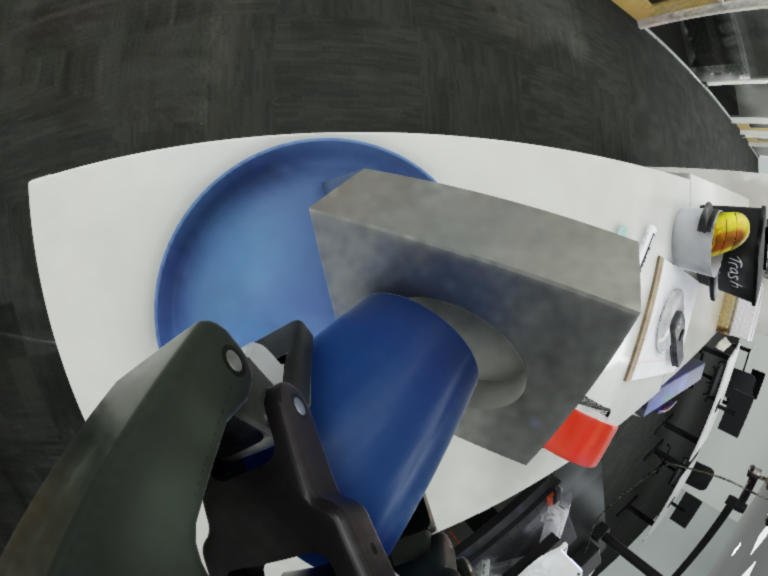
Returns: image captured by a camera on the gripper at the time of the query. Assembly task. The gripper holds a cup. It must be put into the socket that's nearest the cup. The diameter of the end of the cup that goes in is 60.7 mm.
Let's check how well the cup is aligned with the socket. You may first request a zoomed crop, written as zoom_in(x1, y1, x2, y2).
zoom_in(240, 240, 570, 570)
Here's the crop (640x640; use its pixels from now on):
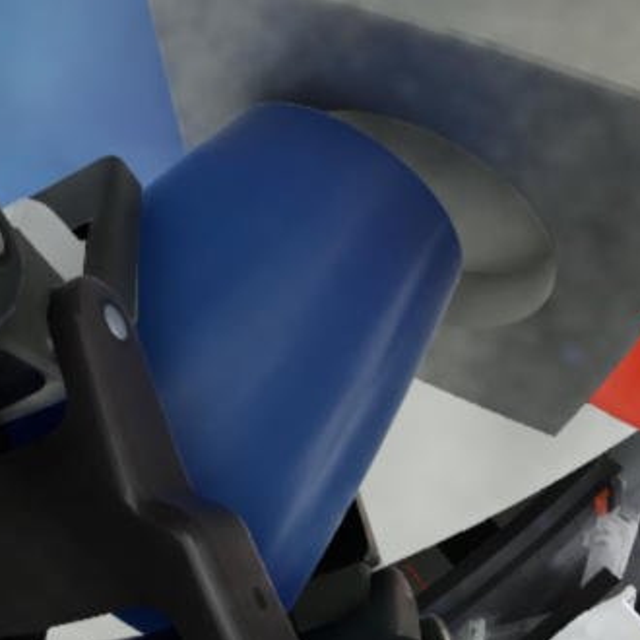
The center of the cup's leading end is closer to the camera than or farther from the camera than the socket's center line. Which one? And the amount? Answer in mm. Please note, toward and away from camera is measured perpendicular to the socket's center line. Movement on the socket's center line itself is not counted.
1 mm closer
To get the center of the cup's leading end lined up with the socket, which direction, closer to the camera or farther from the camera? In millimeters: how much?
1 mm farther
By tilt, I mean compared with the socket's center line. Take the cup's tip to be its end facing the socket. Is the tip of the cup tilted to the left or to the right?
The tip is tilted to the right.
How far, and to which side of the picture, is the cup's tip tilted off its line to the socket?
4° to the right
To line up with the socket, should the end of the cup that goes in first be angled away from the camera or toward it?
away
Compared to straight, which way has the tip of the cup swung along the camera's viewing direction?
Toward the camera
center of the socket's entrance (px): [401, 233]
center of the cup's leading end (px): [341, 206]
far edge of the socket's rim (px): [359, 291]
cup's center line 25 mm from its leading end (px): [269, 297]
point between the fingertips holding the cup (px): [194, 316]
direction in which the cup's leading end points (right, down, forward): [0.58, -0.62, 0.53]
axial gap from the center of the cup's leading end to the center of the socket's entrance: 3 mm
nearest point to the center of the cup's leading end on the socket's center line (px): [396, 242]
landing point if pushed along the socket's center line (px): [346, 197]
